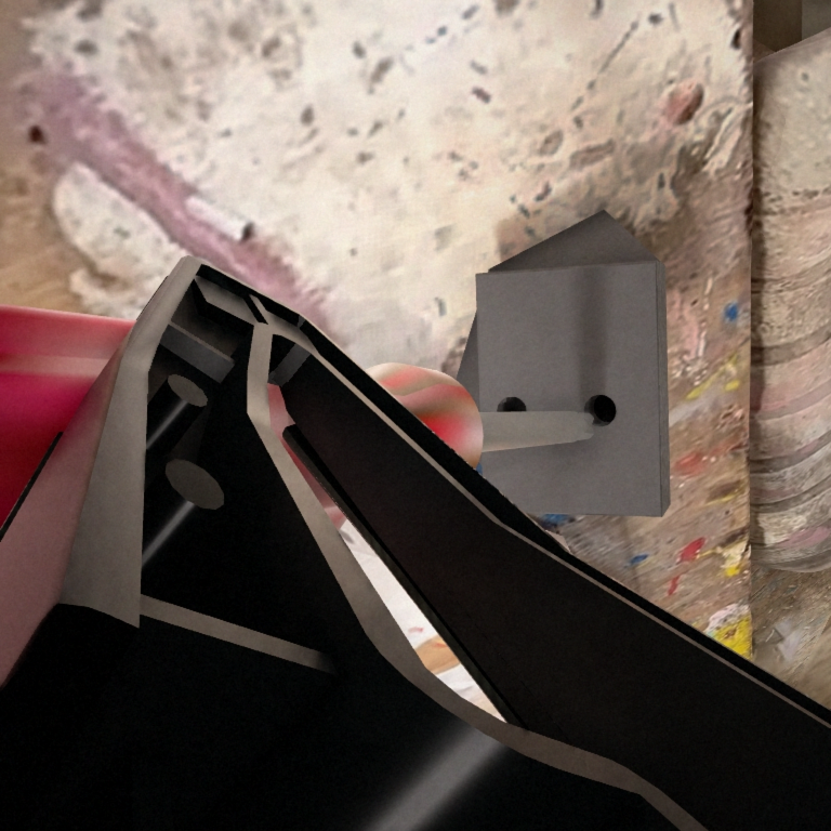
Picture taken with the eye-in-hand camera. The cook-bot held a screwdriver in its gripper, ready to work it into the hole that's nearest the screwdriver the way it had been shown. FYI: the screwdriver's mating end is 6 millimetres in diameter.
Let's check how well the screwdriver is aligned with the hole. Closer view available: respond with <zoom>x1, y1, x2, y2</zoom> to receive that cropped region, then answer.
<zoom>530, 370, 650, 490</zoom>
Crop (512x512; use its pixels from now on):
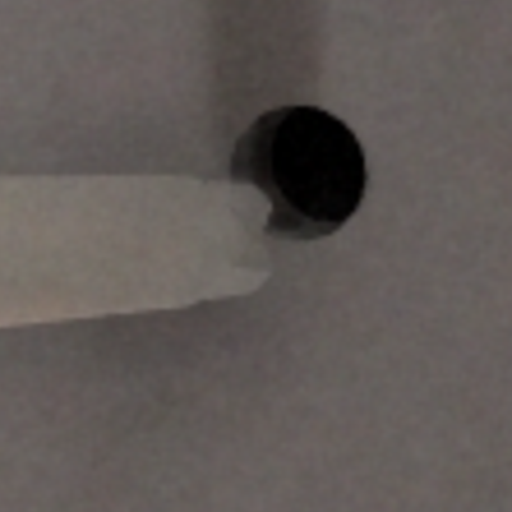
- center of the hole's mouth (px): (297, 173)
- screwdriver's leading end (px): (243, 236)
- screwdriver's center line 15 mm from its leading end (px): (143, 242)
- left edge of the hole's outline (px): (228, 171)
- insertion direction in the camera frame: [0.37, -0.08, 0.93]
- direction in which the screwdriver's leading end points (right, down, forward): [0.46, -0.01, 0.89]
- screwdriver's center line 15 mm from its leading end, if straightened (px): (178, 266)
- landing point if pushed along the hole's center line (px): (254, 231)

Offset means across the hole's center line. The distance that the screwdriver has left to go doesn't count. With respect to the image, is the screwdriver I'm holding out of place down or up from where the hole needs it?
down

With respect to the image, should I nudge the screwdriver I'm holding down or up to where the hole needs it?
up

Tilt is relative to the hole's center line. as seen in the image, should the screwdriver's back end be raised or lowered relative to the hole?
it should be lowered.

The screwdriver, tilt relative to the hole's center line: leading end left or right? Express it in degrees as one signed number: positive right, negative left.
6

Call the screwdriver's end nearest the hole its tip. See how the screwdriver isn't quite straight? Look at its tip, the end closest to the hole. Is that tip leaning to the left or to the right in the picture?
Right
